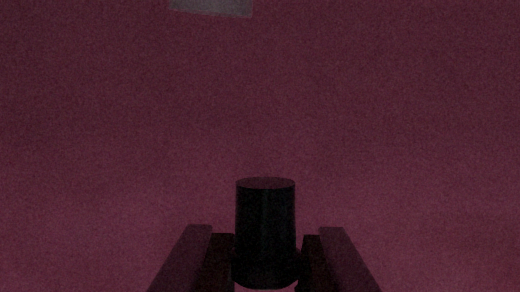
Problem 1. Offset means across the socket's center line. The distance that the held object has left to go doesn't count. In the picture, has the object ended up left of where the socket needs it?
No
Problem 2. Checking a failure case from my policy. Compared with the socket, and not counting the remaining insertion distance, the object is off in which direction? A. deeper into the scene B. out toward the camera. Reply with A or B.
B
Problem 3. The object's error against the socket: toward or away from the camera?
Toward
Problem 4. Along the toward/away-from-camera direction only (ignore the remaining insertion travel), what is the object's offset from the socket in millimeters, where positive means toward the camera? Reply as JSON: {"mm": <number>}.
{"mm": 4.1}
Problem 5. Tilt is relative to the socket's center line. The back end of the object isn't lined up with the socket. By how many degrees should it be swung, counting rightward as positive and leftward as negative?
-5°
